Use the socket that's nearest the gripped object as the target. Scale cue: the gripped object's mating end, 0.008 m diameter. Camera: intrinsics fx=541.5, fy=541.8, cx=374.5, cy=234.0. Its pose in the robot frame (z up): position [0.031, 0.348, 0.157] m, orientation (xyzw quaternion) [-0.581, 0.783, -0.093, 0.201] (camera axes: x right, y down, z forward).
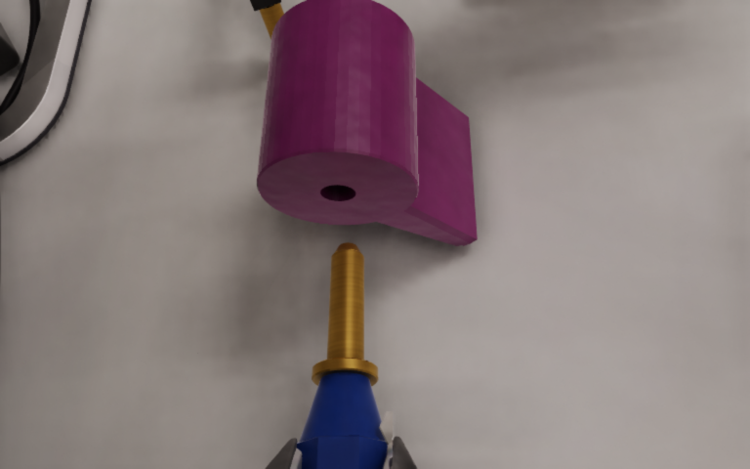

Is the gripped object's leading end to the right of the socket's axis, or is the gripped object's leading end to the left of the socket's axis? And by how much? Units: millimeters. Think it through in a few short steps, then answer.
Leading end at (348, 247), socket at (338, 193)
Gap along the axis ≈ 12.5 mm
Pushed straight in, it lands at (349, 200)
Its miss has a component of 11.5 px to the right
Scale that way ≈ 4.04 px/mm
Offset = 11.5 / 4.04 = 2.8 mm
=> right, 2.8 mm

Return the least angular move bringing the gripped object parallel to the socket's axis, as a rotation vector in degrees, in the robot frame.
[-3, -10, -3]

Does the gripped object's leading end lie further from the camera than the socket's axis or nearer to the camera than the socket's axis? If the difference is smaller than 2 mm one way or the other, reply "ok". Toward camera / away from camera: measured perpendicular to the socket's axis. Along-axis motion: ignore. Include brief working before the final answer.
Leading end at (348, 247), socket at (338, 193)
Gap along the axis ≈ 12.5 mm
Pushed straight in, it lands at (349, 200)
Its miss has a component of 6.9 px further from the camera
Scale that way ≈ 1.81 px/mm
Offset = 6.9 / 1.81 = 3.8 mm
=> further

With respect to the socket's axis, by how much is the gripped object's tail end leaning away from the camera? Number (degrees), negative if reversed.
-11

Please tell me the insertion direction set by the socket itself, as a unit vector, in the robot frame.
[0.97, -0.26, 0.00]

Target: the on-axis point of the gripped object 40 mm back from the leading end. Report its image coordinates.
(344, 414)

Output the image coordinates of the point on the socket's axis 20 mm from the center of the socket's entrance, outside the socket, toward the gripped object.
(335, 270)

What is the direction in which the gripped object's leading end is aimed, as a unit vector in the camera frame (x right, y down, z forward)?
[-0.01, -0.83, 0.55]

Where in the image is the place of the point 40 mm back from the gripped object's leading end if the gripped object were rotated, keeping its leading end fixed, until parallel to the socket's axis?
(343, 421)
